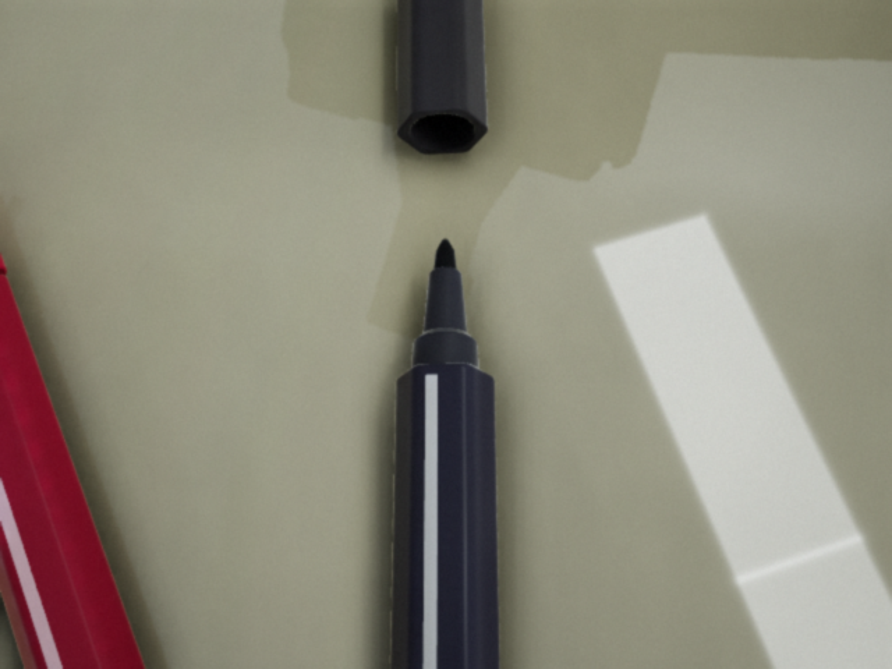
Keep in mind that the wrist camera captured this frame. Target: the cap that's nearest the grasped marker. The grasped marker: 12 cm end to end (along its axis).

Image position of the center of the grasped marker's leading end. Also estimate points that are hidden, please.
x=445, y=238

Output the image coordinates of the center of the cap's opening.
x=442, y=133

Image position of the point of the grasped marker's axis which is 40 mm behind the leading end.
x=445, y=581

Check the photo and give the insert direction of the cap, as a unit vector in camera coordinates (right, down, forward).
[-0.02, -0.92, 0.38]

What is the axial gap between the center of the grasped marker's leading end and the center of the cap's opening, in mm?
16.3 mm

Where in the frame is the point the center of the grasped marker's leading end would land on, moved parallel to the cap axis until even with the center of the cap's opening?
x=442, y=122

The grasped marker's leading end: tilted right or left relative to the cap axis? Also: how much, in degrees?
right, 1 deg

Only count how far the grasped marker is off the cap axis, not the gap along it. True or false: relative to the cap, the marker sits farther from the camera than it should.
False

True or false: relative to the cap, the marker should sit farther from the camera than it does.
True

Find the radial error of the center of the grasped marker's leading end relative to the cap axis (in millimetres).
2.4 mm
